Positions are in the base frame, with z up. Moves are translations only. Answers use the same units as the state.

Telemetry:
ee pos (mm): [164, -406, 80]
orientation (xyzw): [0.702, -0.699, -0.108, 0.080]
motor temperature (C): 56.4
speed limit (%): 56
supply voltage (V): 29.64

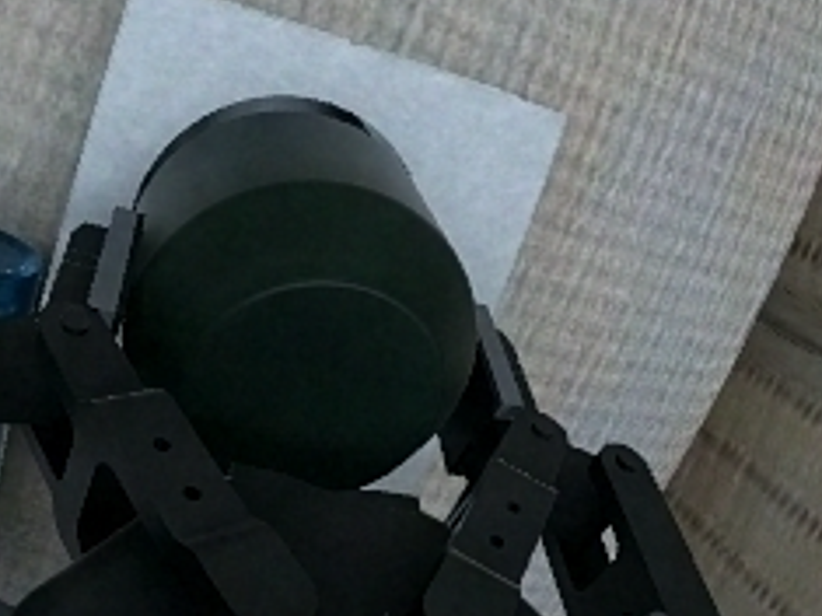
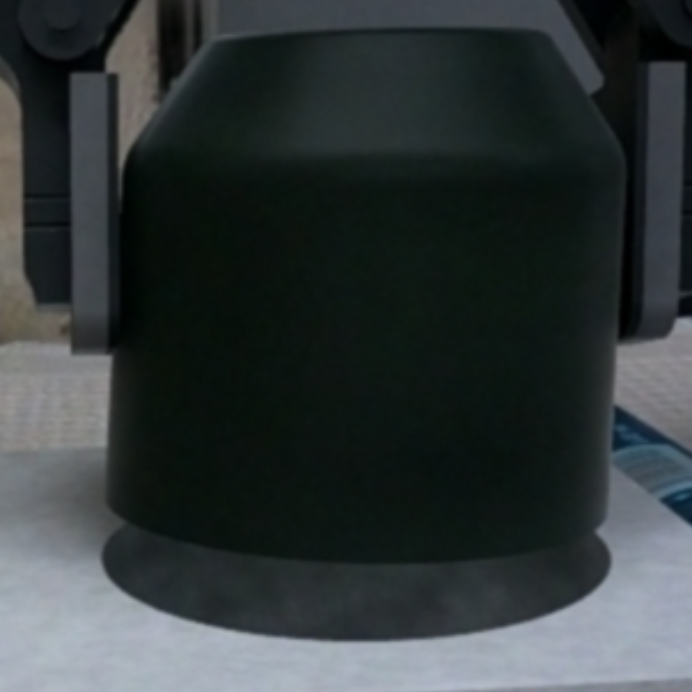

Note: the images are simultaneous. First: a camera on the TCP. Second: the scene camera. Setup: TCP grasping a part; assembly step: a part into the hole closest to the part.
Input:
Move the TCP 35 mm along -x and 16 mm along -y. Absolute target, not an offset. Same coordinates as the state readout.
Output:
[129, -422, 80]
